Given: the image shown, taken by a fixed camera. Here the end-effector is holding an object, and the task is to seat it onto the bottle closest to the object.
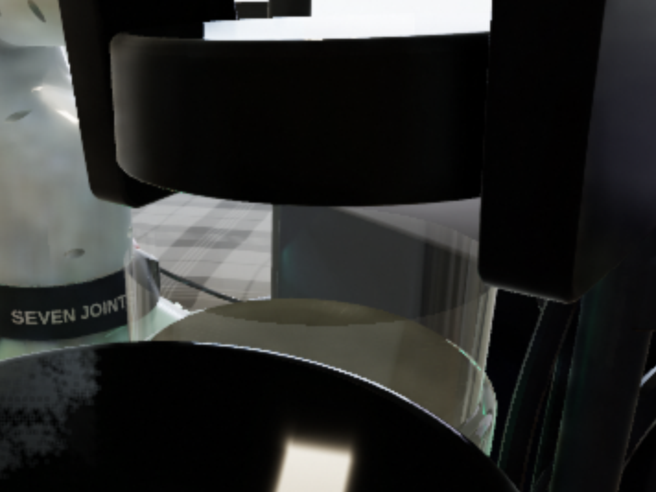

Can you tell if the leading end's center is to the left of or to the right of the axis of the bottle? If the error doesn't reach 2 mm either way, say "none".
right

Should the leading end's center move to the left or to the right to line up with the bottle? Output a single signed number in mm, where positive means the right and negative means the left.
-3

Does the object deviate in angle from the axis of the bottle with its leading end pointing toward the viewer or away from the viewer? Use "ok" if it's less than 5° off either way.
ok
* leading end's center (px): [333, 150]
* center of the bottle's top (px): [300, 356]
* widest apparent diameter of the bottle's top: 330 px
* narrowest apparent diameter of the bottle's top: 144 px
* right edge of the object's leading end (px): [565, 149]
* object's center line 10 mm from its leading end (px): [337, 49]
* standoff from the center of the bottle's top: 24 mm
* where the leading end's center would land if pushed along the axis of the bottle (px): [324, 357]
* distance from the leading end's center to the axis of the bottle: 3 mm
